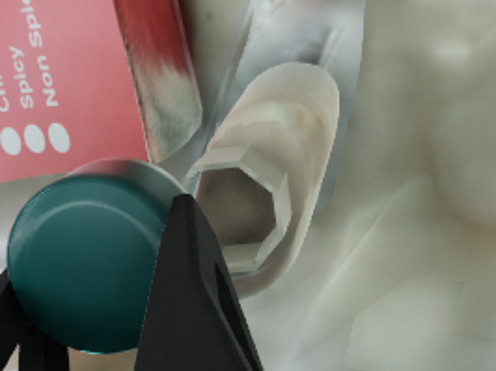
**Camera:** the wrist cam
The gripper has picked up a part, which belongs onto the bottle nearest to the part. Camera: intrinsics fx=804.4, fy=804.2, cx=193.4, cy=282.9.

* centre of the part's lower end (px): [123, 239]
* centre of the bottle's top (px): [224, 219]
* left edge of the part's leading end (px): [44, 234]
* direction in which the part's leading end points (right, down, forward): [0.19, -0.31, 0.93]
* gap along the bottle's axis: 30 mm
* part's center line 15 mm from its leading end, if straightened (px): [100, 263]
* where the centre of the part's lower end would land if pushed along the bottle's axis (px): [159, 202]
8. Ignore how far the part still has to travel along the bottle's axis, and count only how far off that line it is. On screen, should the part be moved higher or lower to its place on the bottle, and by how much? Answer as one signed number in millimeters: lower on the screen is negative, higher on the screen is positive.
-3 mm
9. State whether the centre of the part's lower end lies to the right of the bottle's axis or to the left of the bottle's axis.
left
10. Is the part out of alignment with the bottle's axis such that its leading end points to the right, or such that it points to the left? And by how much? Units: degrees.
1.8° left
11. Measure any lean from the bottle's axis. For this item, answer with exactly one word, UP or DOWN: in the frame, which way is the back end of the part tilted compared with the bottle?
UP
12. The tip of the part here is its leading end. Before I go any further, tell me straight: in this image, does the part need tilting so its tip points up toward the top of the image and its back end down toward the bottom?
Yes
